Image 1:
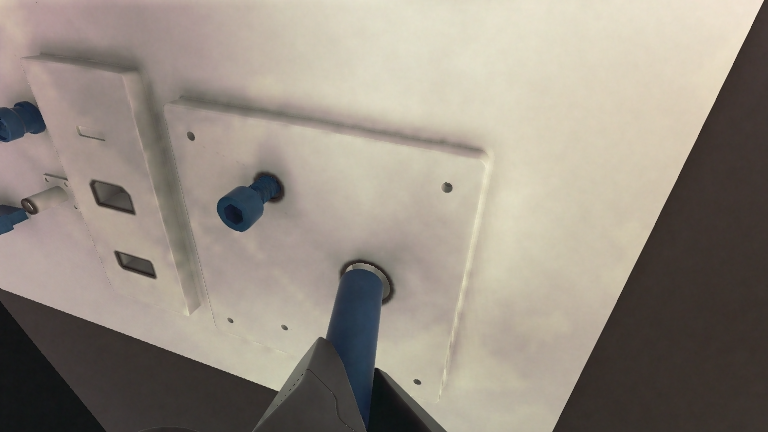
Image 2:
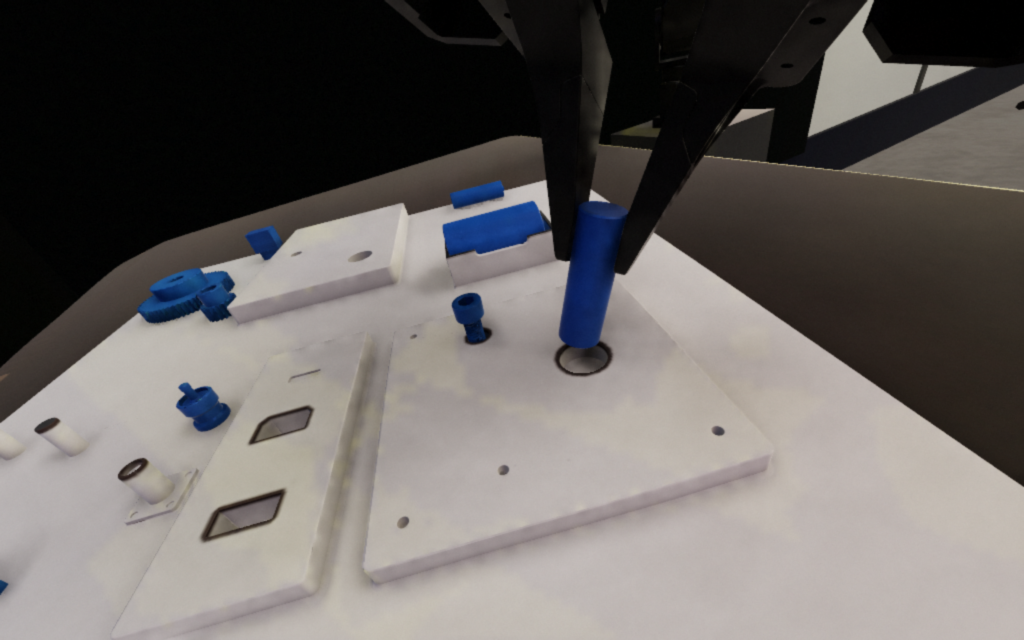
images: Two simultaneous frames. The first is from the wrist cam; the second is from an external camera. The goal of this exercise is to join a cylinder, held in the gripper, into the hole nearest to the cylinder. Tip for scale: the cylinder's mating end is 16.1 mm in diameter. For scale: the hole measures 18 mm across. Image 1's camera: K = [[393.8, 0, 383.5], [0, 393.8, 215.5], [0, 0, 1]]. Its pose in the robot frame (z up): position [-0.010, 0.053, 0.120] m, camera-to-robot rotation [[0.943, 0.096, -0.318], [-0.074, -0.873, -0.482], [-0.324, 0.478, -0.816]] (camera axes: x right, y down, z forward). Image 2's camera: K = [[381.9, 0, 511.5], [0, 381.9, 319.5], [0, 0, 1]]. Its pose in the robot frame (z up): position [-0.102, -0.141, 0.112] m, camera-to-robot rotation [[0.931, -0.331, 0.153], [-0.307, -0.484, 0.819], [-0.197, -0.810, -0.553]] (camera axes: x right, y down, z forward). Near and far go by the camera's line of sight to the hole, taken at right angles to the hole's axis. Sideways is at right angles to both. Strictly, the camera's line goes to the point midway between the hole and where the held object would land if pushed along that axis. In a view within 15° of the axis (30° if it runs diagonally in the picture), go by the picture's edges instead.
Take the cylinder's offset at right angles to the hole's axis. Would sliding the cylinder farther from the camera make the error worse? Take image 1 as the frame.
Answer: No

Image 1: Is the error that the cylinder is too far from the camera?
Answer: No

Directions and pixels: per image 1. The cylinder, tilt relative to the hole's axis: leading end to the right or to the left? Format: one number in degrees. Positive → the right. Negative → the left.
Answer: -14

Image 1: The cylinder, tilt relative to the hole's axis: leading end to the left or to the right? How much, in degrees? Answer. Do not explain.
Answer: 14° left

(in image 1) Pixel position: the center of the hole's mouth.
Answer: (366, 283)

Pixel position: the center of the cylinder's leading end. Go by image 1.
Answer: (361, 285)

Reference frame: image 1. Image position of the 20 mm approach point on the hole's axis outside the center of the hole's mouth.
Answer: (344, 321)

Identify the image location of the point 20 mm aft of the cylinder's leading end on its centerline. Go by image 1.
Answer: (353, 330)

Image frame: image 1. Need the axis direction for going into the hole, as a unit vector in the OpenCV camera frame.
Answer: [0.32, -0.48, 0.82]

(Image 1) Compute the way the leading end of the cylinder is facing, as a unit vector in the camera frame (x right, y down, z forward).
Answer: [0.08, -0.56, 0.83]

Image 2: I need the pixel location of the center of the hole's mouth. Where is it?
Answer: (583, 356)

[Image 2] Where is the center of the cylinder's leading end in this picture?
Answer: (578, 336)

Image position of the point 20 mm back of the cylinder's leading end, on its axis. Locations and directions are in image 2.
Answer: (587, 290)

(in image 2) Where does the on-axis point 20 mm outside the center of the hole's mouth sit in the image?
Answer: (577, 312)

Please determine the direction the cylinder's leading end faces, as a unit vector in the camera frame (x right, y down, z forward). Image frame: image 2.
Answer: [-0.06, 0.82, 0.57]

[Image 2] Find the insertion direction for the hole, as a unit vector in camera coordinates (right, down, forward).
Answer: [0.20, 0.81, 0.55]

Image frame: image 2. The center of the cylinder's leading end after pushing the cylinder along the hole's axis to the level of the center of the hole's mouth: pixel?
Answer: (580, 348)

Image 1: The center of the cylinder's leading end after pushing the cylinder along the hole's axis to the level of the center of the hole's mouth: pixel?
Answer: (367, 274)

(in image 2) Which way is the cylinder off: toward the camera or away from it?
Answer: Away from the camera, 5 mm.
